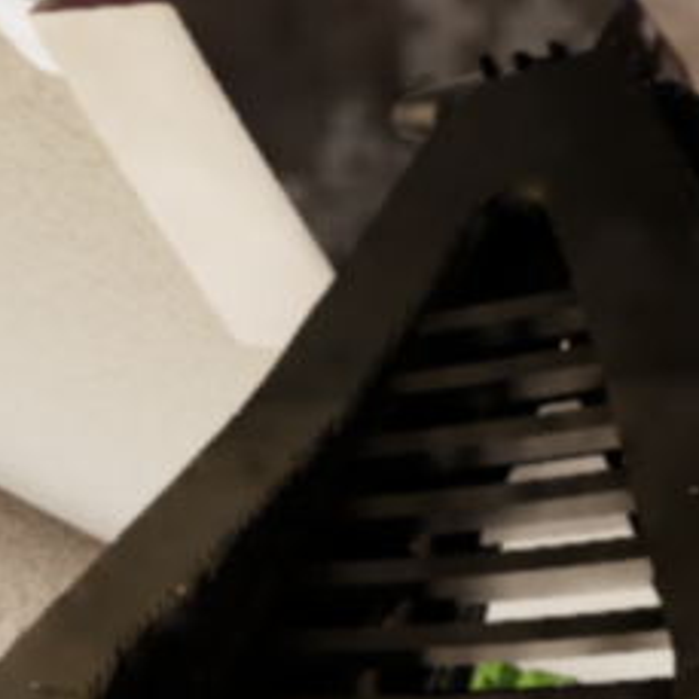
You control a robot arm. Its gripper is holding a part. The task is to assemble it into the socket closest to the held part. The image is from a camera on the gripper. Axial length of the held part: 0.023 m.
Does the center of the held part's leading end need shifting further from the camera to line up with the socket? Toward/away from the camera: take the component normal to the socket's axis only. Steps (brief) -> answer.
Leading end at [403, 114], socket at [421, 113]
Gap along the axis ≈ 0.8 mm
Pushed straight in, it lands at [396, 114]
Its miss has a component of 25.1 px nearer to the camera
Scale that way ≈ 7.16 px/mm
Offset = 25.1 / 7.16 = 3.5 mm
Answer: Yes
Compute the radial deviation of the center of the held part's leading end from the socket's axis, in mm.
3.5 mm
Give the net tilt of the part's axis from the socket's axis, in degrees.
1°
